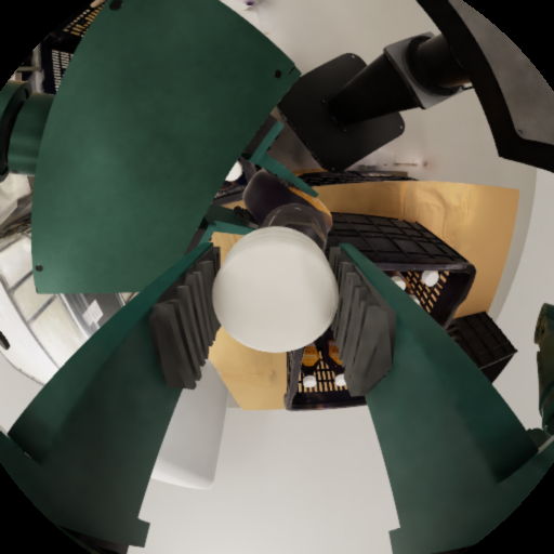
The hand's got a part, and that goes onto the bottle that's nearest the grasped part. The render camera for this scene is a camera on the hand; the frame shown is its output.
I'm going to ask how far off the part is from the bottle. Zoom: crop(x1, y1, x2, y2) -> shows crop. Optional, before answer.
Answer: crop(130, 180, 340, 390)
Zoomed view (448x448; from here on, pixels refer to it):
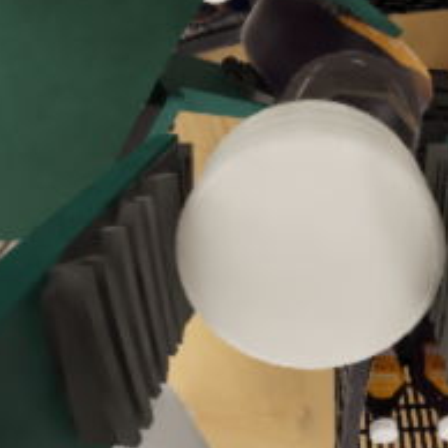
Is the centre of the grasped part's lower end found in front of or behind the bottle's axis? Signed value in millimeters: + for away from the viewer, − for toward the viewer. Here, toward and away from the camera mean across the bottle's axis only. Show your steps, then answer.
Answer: Leading end at [311, 210], bottle at [355, 150]
Gap along the axis ≈ 36.1 mm
Pushed straight on, it lands at [314, 128]
Its miss has a component of 24.2 px toward the viewer
Scale that way ≈ 3.97 px/mm
Offset = 24.2 / 3.97 = 6.1 mm
=> -6.1
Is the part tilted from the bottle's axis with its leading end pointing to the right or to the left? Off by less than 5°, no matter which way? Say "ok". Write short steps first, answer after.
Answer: Leading end at [311, 210]
10 mm back along its center line: [311, 238]
If it were straight, that would be at [310, 245]
The difference has a component of 1.3 px to the right
At about 6.83 px/mm, that's 1.3 / 6.83 = 0.2 mm
Its rear end leans asin(0.2 / 10) = 1° that way, so its leading end points to the left
=> ok
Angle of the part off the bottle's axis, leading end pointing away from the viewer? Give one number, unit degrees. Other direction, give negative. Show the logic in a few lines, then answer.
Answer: If it were straight, the part would be seen about 31° from end-on
It's seen about 24° from end-on
Its rear end leans 31 - 24 = 7° toward the viewer, so its leading end points away from the viewer
=> 7
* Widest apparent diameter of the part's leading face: 222 px
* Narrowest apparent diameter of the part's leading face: 203 px
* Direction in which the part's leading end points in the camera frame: [0.00, -0.40, 0.92]
